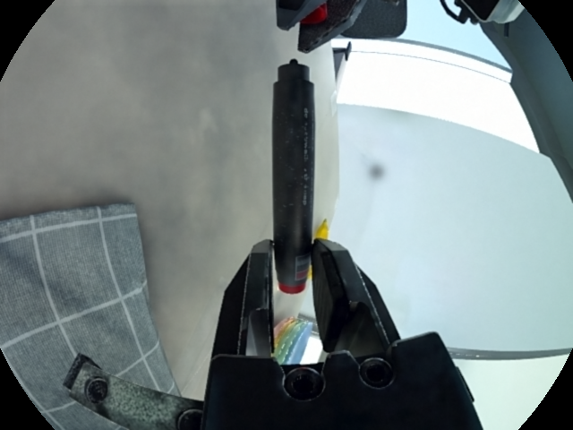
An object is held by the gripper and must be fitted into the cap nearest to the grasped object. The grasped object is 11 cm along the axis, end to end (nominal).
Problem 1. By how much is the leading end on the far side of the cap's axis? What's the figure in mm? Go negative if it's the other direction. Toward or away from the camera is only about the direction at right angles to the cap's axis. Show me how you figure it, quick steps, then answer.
Leading end at (293, 58), cap at (305, 13)
Gap along the axis ≈ 24.2 mm
Pushed straight in, it lands at (298, 16)
Its miss has a component of 3.8 px away from the camera
Scale that way ≈ 1.11 px/mm
Offset = 3.8 / 1.11 = 3.4 mm
So: +3.4

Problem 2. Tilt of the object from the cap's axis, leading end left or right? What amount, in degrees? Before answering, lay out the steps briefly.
Leading end at (293, 58)
50 mm back along its center line: (293, 169)
If it were straight, that would be at (283, 168)
The difference has a component of 10.4 px right
At about 2.32 px/mm, that's 10.4 / 2.32 = 4.5 mm
Its tail end leans asin(4.5 / 50) = 5° that way, so its leading end points left
So: left, 5 degrees
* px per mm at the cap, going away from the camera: 1.1
